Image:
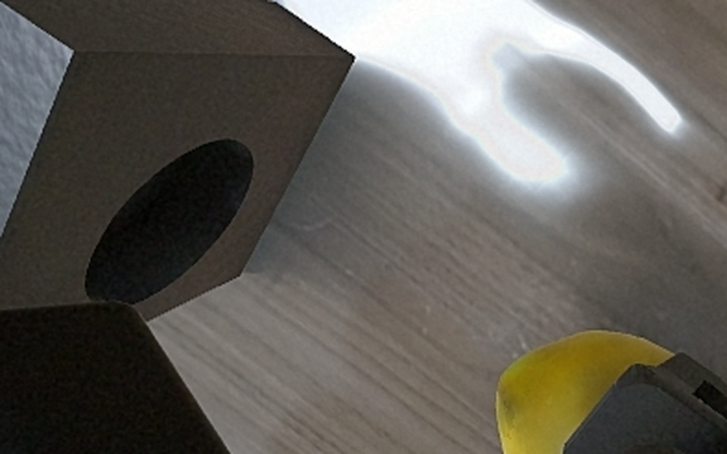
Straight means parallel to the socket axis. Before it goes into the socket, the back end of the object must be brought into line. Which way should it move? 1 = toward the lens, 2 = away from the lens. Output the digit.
1
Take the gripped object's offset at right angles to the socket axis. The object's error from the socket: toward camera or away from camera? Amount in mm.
Toward camera, 5 mm.
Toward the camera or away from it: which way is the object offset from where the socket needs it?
Toward
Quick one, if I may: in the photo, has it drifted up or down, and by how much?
Up, 13 mm
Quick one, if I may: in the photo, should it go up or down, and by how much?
Down, 13 mm
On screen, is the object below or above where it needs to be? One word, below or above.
above
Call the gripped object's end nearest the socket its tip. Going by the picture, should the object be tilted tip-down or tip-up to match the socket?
tip-up
